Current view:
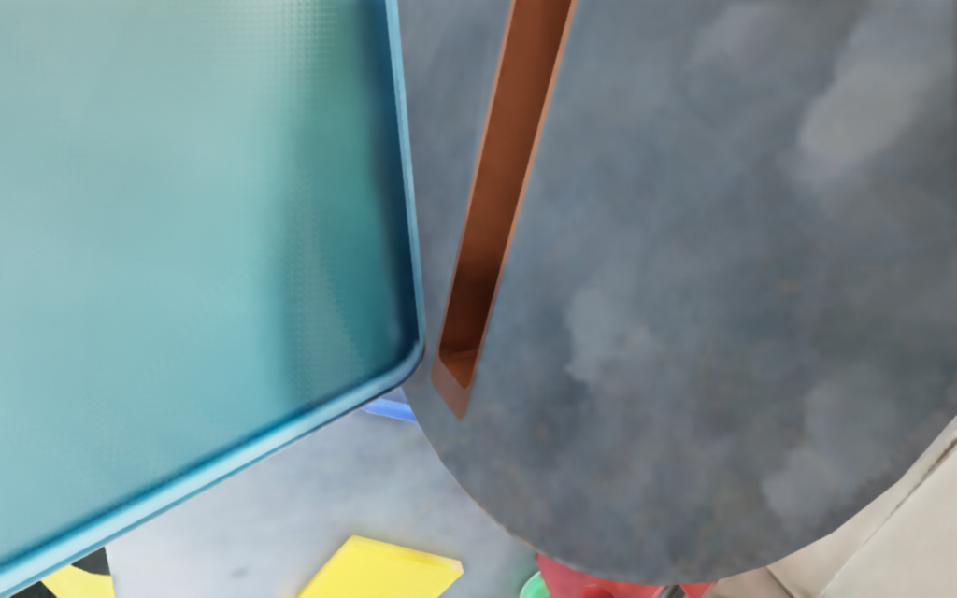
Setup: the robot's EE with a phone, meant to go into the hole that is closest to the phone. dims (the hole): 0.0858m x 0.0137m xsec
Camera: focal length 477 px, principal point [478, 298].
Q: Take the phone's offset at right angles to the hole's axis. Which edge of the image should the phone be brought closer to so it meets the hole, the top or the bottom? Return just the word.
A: bottom

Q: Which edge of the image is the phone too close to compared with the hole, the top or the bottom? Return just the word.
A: top

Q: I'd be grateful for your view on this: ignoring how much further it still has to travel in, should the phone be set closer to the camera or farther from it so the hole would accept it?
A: closer

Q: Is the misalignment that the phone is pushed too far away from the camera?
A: Yes

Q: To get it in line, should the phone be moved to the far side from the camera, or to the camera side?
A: To the camera side, 4.7 mm.

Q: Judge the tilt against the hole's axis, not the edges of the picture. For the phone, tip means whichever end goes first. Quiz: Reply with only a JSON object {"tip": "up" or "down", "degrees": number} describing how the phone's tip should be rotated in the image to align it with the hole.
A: {"tip": "down", "degrees": 16}

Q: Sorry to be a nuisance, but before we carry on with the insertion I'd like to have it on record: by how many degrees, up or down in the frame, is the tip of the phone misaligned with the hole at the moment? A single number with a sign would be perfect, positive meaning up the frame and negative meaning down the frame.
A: +16°
